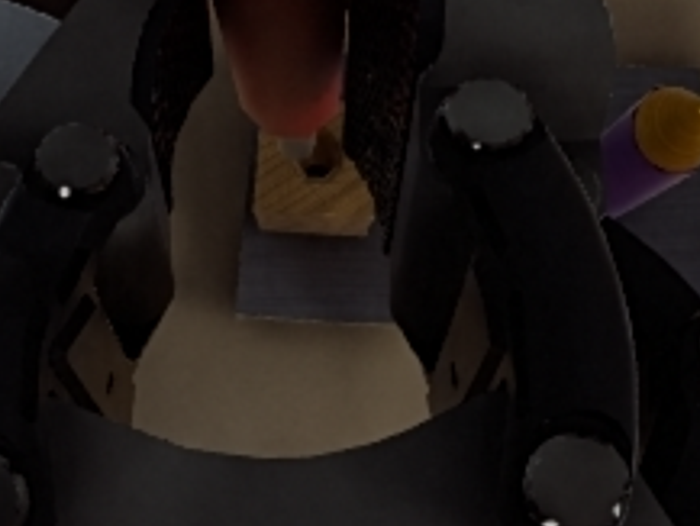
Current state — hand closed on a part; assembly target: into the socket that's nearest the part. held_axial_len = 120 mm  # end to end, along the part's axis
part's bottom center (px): [295, 143]
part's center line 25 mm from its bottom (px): [293, 113]
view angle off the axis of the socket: 13°
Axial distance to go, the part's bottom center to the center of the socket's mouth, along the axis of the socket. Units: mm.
Hard to tell from nearly end-on: about 20 to 45 mm. A look from the side would help.
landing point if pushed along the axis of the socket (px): [297, 165]
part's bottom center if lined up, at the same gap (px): [317, 133]
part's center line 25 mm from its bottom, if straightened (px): [293, 113]
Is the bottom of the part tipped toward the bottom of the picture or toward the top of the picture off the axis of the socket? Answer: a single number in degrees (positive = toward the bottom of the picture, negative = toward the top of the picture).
0
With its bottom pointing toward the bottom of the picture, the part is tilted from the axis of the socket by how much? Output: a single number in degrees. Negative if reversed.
0
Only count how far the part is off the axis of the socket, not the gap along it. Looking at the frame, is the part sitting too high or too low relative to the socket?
Too low
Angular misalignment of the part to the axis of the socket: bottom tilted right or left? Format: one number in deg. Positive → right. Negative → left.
0
